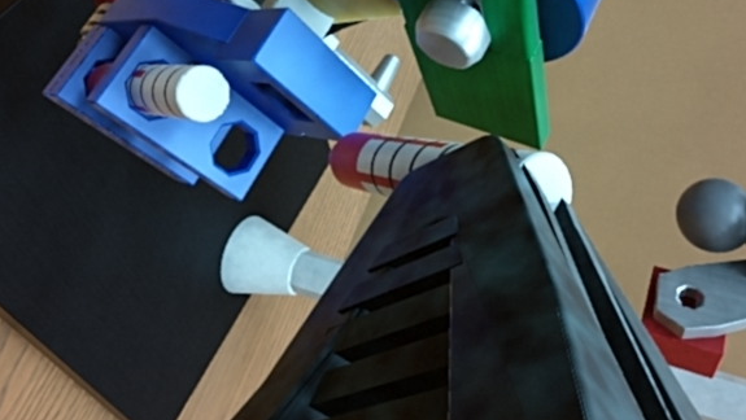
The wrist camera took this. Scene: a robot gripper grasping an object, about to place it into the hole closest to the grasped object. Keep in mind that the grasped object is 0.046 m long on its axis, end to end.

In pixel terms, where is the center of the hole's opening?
(235, 148)

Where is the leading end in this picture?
(347, 158)

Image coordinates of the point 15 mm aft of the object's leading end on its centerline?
(394, 167)

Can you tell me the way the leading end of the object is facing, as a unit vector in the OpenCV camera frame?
[-0.53, -0.04, 0.84]

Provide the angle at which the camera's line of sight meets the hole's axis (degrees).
29°

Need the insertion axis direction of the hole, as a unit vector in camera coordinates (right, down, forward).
[-0.68, -0.07, 0.73]

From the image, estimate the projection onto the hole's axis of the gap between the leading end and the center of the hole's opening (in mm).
35.4 mm

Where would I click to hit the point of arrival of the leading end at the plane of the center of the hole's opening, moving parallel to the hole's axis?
(238, 139)

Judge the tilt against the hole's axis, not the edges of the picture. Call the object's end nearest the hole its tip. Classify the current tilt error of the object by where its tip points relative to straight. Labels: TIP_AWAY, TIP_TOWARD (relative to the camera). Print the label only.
TIP_AWAY

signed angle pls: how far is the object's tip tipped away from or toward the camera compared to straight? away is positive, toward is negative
+11°

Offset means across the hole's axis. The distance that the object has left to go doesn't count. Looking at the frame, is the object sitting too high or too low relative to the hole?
Too high

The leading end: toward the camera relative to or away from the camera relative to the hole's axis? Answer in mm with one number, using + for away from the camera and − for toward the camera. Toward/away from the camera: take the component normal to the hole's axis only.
0.2

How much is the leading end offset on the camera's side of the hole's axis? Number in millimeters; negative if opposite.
-0.2

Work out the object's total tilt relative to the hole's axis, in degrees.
11°
